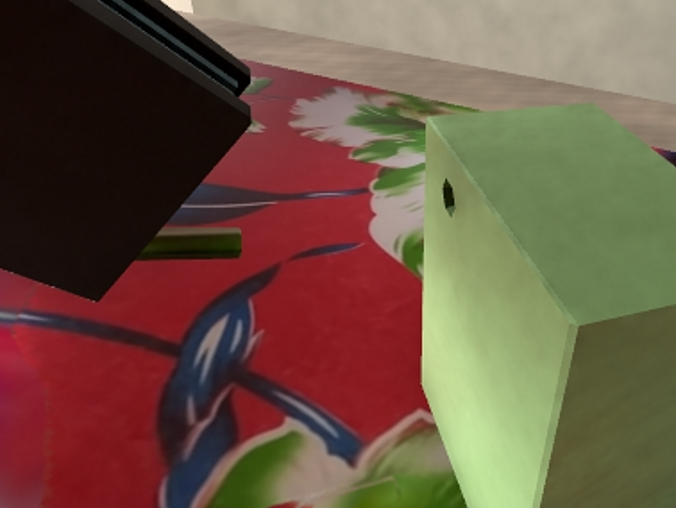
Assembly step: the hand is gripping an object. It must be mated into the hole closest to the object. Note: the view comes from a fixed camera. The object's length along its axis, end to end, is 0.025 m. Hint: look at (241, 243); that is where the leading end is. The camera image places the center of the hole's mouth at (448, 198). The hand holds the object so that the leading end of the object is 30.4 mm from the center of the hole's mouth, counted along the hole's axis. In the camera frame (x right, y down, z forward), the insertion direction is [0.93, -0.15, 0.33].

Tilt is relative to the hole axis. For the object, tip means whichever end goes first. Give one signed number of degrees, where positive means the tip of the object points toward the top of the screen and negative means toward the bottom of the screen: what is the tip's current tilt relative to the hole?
-8.0
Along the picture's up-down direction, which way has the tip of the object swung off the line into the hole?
Downward
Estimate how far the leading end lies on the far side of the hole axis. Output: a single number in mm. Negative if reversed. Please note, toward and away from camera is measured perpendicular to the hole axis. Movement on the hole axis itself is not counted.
1.3
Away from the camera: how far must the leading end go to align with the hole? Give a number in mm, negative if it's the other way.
-1.3
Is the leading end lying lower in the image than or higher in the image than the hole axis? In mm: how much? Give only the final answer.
2.4 mm lower
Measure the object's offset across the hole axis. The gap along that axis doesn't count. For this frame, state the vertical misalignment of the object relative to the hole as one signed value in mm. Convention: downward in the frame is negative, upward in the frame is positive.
-2.4 mm
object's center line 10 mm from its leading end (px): (159, 243)
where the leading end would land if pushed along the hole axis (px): (448, 213)
